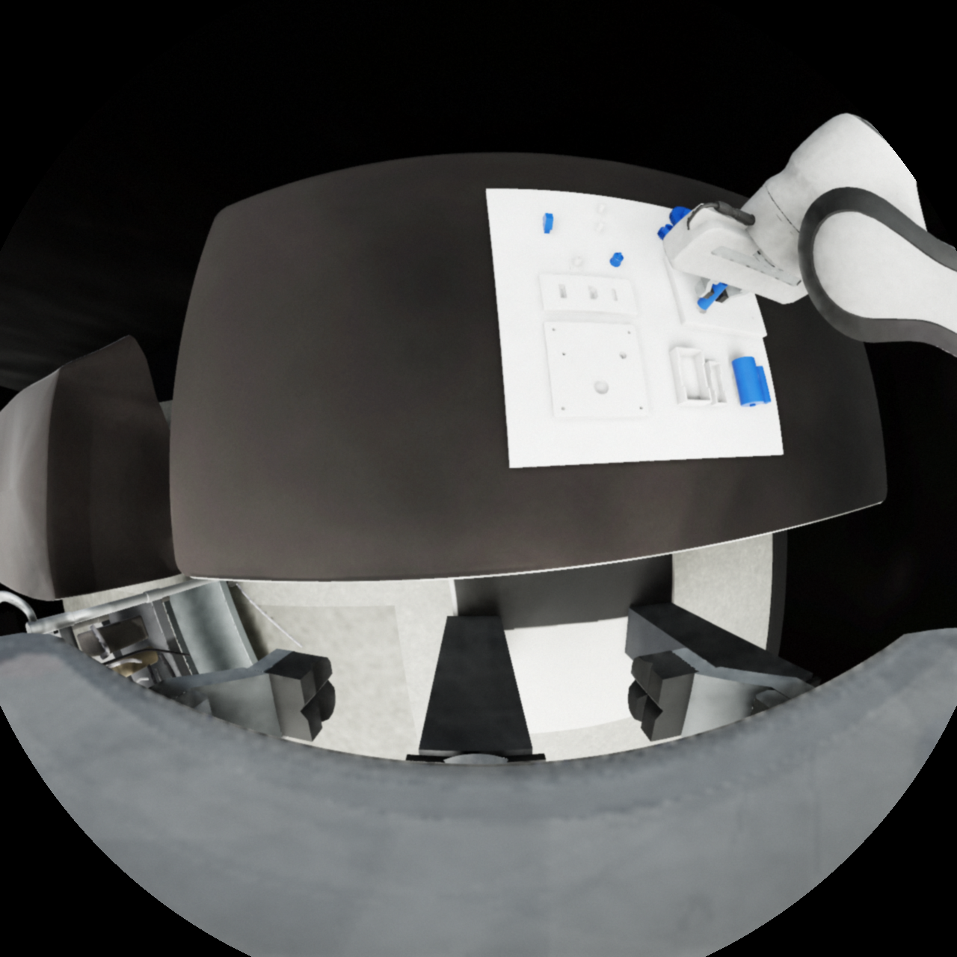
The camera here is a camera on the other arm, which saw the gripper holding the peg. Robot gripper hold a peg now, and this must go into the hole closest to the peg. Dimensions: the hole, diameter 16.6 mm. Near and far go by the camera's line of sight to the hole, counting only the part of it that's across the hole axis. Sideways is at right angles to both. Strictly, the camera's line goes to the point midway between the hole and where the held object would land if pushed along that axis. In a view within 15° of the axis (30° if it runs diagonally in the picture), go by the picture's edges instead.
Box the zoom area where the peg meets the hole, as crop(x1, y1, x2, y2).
crop(650, 250, 750, 350)
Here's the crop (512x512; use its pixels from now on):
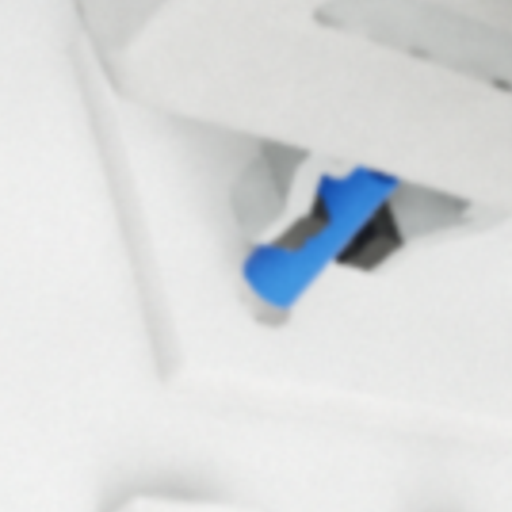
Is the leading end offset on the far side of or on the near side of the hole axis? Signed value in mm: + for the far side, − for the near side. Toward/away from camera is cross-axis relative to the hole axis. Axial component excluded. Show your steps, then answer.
Leading end at (268, 283), hole at (264, 297)
Gap along the axis ≈ 10.8 mm
Pushed straight in, it lands at (246, 302)
Its miss has a component of 17.6 px to the near side
Scale that way ≈ 2.52 px/mm
Offset = 17.6 / 2.52 = 7.0 mm
=> -7.0
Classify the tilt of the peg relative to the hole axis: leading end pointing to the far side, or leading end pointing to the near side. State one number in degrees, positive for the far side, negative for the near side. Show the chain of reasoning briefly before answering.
If it were straight, the peg would be seen about 47° from end-on
It's seen about 59° from end-on
Its back end leans 59 - 47 = 12° to the far side, so its leading end points to the near side
=> -12
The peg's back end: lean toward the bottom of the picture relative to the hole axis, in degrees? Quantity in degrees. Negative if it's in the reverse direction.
-7
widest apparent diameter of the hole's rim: 67 px
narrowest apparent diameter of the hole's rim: 42 px
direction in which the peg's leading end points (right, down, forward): [-0.08, 0.27, 0.96]
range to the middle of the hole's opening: 51.3 cm
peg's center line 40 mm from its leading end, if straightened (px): (355, 208)
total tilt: 13 degrees
